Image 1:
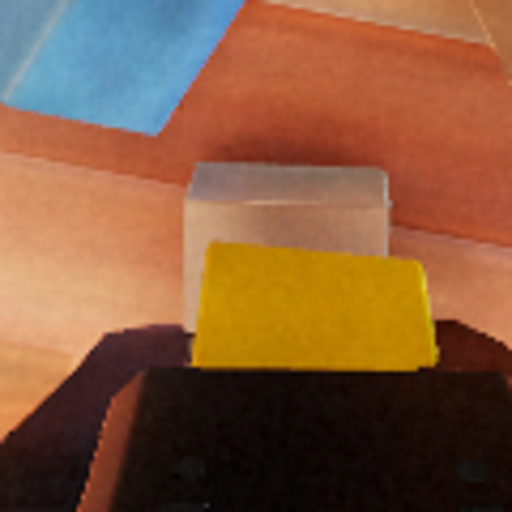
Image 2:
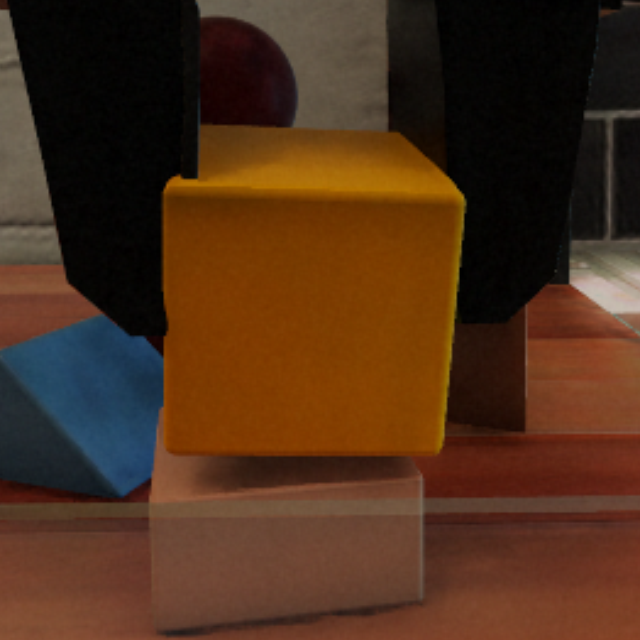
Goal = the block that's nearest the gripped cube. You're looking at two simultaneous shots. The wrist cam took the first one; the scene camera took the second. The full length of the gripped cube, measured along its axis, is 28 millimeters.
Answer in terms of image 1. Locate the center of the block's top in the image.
(284, 299)
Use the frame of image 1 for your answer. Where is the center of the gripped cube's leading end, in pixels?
(302, 333)
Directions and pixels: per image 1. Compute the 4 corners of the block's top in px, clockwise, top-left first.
(182, 198), (391, 206), (382, 396), (180, 389)
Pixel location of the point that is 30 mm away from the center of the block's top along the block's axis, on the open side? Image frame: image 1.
(273, 431)
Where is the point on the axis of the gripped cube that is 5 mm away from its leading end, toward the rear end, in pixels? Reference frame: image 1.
(302, 360)
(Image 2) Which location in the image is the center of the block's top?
(277, 436)
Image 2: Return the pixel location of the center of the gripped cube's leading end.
(301, 391)
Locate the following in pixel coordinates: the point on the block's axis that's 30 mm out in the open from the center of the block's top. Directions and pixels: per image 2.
(272, 182)
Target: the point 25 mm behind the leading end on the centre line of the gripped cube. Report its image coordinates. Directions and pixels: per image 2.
(310, 183)
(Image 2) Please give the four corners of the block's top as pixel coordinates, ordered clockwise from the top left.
(158, 405), (371, 390), (426, 475), (147, 500)
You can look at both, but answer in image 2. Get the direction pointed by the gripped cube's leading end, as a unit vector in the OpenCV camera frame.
[-0.06, 0.96, 0.27]
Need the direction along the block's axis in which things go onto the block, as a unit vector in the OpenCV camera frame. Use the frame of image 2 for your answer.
[0.01, 1.00, 0.09]
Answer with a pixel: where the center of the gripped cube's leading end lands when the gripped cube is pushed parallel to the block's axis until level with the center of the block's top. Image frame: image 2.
(302, 440)
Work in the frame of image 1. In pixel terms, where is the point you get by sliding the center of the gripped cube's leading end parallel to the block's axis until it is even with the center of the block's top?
(303, 311)
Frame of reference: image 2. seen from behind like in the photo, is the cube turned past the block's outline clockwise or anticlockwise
clockwise
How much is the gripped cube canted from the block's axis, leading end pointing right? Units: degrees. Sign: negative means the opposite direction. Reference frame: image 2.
-3
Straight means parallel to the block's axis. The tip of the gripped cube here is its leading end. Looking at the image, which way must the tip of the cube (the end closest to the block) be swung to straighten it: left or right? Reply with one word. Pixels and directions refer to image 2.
right
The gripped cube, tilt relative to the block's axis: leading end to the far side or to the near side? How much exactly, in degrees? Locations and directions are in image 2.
Far side, 11 degrees
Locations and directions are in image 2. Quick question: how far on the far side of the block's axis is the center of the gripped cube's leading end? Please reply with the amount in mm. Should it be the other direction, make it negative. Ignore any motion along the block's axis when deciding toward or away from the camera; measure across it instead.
-1.4
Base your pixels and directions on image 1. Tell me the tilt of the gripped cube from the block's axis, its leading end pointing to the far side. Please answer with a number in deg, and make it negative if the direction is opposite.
-11
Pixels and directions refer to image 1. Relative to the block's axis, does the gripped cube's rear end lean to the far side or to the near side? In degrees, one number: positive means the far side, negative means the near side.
11
